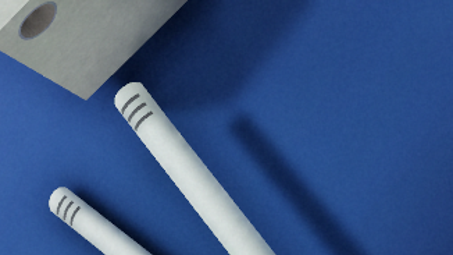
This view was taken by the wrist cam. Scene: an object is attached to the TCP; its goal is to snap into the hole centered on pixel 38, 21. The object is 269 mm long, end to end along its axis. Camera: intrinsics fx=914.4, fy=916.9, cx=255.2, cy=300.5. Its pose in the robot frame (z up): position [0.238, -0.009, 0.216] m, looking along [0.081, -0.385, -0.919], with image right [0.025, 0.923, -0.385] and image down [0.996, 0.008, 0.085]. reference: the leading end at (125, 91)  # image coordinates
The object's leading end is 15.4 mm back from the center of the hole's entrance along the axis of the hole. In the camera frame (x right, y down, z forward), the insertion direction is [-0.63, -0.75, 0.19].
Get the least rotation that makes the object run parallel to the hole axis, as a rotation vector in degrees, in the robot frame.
[-1, 1, 0]
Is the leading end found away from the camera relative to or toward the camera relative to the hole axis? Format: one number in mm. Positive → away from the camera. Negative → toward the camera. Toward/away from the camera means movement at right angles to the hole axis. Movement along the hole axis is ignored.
20
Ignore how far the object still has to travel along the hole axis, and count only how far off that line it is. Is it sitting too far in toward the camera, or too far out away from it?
Too far out away from it
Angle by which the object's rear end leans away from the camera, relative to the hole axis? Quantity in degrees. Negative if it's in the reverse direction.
-1.2
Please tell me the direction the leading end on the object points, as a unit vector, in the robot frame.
[-0.75, -0.66, -0.02]
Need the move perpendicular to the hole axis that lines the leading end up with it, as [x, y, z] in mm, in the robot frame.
[-1.3, 1.4, 20.2]
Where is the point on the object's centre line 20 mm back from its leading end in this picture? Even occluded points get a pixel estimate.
(178, 154)
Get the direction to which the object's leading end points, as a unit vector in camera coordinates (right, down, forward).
[-0.62, -0.76, 0.21]
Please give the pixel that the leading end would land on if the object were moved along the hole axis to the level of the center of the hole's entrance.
(85, 44)
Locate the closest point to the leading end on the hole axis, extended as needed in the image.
(81, 72)
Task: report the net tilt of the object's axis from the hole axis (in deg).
1.3°
